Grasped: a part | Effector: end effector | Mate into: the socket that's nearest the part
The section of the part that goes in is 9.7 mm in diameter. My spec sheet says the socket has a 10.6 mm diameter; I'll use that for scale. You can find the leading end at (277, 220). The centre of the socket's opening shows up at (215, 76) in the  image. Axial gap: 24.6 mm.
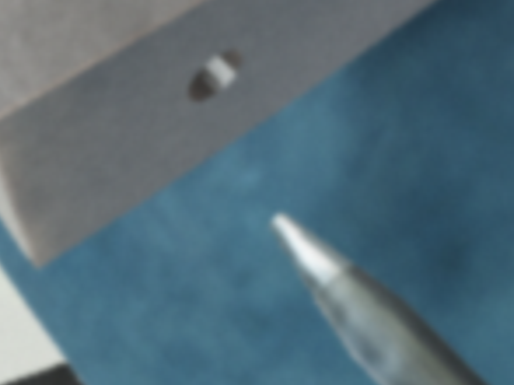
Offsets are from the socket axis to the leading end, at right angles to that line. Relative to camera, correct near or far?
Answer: Far
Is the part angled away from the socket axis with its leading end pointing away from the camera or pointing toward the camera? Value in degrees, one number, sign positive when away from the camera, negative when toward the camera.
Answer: +6
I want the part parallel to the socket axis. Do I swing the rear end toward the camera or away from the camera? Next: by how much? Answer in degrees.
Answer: away, 6°
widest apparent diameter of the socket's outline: 69 px
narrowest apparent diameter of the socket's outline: 29 px
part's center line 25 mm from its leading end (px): (400, 350)
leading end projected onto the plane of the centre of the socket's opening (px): (169, 101)
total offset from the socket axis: 8.8 mm
